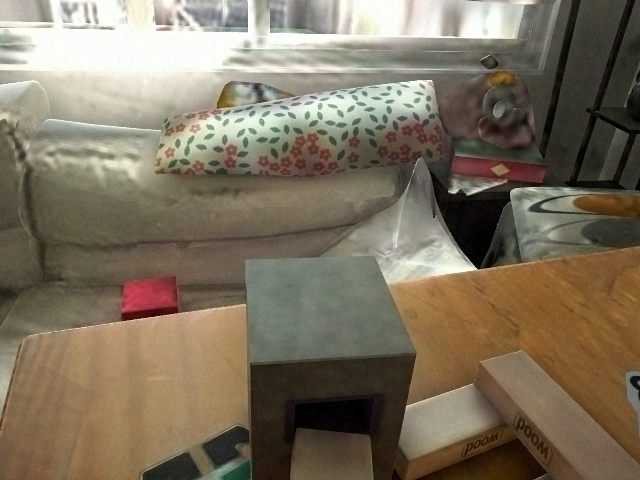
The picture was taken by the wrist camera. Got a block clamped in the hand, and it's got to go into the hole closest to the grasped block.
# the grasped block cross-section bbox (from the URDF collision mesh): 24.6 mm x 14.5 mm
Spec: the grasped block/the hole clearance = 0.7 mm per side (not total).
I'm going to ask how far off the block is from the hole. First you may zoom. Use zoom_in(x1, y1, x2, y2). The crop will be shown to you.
zoom_in(240, 300, 420, 480)
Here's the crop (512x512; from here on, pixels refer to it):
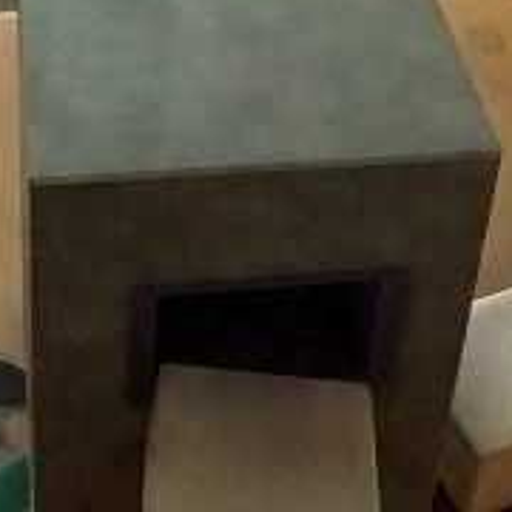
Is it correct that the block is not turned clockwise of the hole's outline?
No
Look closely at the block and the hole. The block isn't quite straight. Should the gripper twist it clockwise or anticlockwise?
anticlockwise
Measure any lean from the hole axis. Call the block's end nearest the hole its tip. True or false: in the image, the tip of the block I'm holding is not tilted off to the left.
True
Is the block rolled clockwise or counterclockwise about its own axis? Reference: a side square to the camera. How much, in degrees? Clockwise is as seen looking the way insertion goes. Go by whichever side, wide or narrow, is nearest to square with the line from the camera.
Clockwise, 9°
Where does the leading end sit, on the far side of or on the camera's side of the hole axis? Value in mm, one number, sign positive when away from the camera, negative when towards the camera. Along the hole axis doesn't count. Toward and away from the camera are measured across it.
8.2
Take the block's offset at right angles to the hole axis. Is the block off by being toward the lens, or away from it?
Away from the lens, 8.2 mm.
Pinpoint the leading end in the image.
(257, 410)
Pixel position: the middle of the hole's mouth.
(265, 335)
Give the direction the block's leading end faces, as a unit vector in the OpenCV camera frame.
[0.01, -0.52, 0.85]
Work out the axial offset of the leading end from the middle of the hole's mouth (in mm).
3.6 mm
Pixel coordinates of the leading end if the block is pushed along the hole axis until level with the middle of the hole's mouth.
(252, 385)
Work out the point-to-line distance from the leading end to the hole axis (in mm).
8.7 mm
